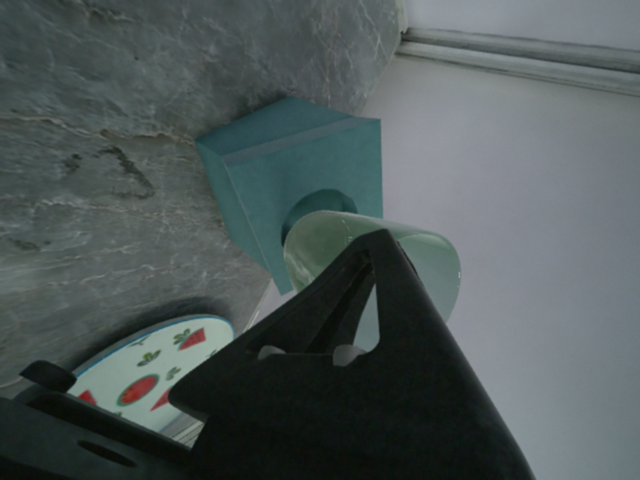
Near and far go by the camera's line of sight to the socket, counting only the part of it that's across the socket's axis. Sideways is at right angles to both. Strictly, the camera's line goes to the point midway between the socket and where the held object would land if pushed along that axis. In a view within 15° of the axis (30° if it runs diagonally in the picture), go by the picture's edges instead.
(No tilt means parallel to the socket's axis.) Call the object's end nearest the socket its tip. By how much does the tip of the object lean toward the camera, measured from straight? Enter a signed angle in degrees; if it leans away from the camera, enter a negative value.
-7.3°
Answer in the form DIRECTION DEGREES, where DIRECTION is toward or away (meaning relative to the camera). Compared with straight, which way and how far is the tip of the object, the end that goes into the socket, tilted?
away 7.3
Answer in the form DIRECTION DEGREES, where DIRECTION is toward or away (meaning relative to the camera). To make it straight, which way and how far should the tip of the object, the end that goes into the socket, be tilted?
toward 7.3
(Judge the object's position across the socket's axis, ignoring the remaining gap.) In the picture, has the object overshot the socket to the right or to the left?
It has overshot to the left.
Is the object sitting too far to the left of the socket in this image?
Yes
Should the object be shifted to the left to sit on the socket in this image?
No
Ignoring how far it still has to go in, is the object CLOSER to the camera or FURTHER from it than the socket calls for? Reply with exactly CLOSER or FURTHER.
FURTHER
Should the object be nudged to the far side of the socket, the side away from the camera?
No
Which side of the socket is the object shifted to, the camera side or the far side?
The far side, 4 mm.
